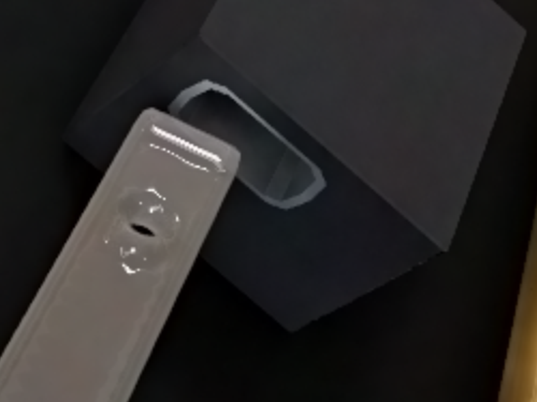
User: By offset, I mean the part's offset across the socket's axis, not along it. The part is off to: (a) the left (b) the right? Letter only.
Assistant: a
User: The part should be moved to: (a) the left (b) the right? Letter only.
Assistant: b
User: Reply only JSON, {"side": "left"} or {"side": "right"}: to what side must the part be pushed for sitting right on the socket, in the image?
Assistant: {"side": "right"}
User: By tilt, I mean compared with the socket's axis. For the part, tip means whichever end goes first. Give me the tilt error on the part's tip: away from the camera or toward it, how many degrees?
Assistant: Away from the camera, 7°
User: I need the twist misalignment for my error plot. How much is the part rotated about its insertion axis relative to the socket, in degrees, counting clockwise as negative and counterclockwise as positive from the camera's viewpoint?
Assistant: 22°
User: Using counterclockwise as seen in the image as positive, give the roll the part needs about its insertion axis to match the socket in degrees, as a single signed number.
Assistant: -22
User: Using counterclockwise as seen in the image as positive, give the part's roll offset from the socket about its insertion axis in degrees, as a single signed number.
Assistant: 22
